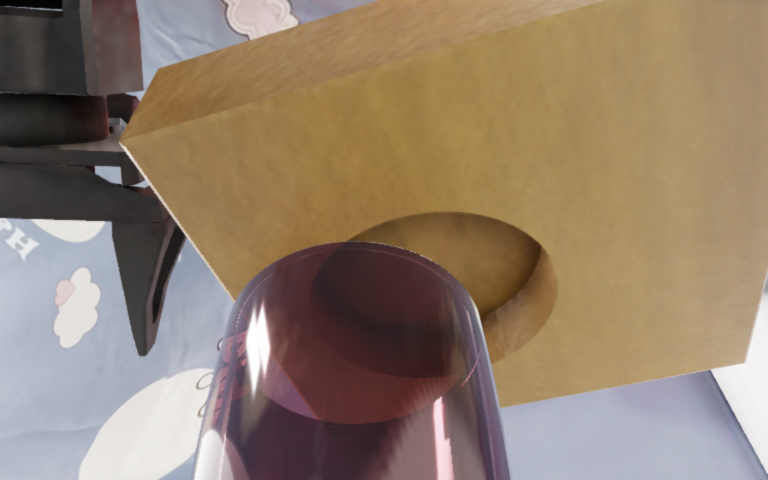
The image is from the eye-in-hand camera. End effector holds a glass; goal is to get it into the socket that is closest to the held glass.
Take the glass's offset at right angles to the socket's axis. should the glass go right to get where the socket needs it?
yes
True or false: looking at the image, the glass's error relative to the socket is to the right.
False
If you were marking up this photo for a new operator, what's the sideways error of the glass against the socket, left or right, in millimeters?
Left, 25 mm
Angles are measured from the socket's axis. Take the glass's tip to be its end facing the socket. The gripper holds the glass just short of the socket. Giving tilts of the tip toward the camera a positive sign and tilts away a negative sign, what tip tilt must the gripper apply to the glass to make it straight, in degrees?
+9°
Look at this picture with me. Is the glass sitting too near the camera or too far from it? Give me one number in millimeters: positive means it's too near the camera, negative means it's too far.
-2 mm
